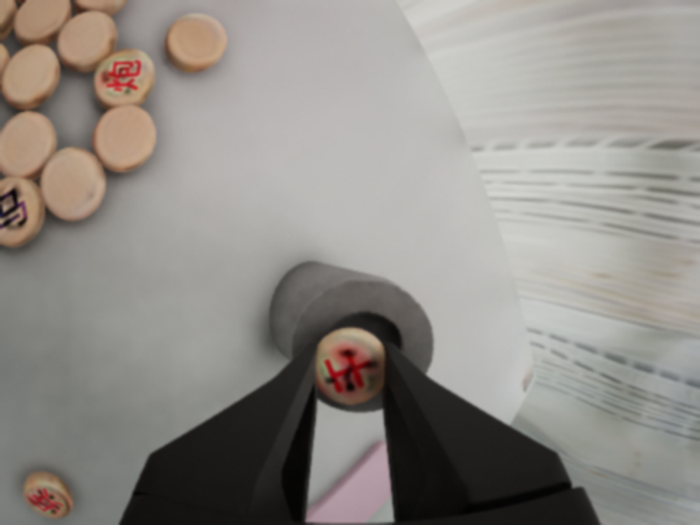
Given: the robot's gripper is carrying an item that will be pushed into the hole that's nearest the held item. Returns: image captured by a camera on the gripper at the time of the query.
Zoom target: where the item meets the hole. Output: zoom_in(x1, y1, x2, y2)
zoom_in(250, 280, 470, 500)
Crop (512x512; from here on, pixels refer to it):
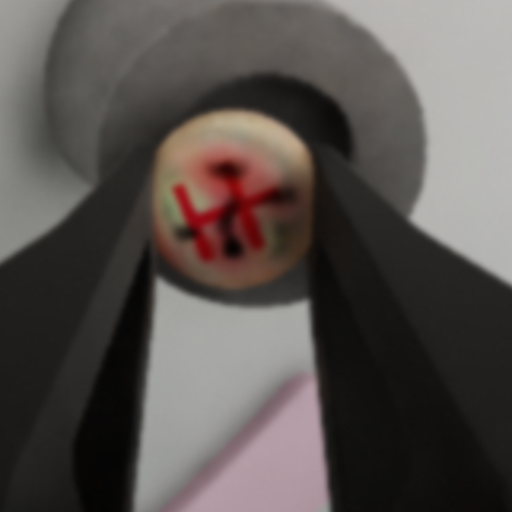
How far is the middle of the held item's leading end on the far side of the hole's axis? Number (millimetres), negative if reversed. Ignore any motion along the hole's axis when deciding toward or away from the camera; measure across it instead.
+1.6
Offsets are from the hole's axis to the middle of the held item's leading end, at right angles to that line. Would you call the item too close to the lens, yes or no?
No
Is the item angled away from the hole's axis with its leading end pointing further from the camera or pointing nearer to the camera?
further
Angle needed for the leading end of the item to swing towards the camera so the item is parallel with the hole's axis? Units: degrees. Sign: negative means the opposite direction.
+6
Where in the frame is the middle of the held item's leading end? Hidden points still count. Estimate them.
[232, 189]
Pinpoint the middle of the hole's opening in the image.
[263, 165]
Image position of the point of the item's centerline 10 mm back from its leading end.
[233, 209]
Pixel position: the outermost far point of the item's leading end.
[243, 265]
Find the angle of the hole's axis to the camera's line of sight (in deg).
22
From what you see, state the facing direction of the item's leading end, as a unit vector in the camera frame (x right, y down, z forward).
[-0.01, 0.00, 1.00]
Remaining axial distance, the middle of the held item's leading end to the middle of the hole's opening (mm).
4.0 mm
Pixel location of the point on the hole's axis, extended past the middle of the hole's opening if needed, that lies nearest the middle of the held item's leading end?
[265, 175]
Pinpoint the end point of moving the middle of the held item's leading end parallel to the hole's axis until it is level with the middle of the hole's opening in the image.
[231, 179]
